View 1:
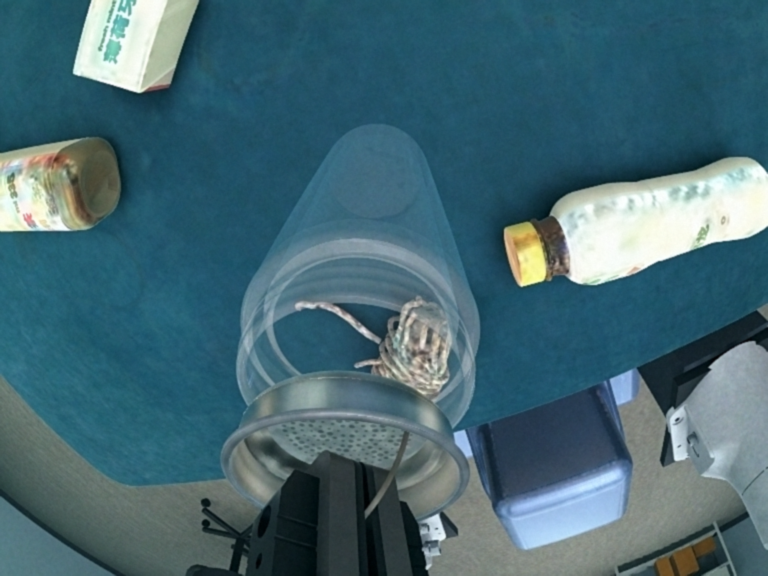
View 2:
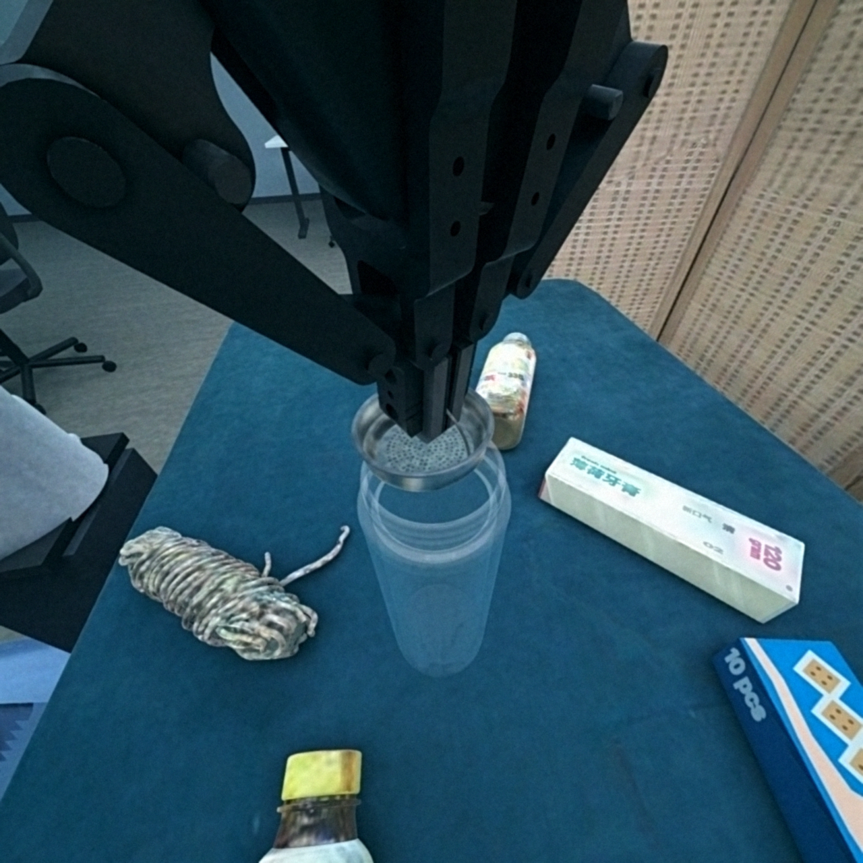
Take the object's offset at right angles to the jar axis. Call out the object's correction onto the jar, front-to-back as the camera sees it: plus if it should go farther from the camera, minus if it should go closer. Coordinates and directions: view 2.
-1.8 mm
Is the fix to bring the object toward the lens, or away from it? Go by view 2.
Toward the lens, 1.8 mm.
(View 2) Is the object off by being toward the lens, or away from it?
Away from the lens, 1.8 mm.
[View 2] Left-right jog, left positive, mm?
-2.5 mm
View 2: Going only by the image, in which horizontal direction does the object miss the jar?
Leftward
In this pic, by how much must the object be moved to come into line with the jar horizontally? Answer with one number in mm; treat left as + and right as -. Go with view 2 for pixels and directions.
-2.5 mm
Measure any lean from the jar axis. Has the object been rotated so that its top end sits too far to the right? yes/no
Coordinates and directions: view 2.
no
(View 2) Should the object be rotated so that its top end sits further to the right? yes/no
yes
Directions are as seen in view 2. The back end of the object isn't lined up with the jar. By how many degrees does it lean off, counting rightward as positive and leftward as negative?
-2°
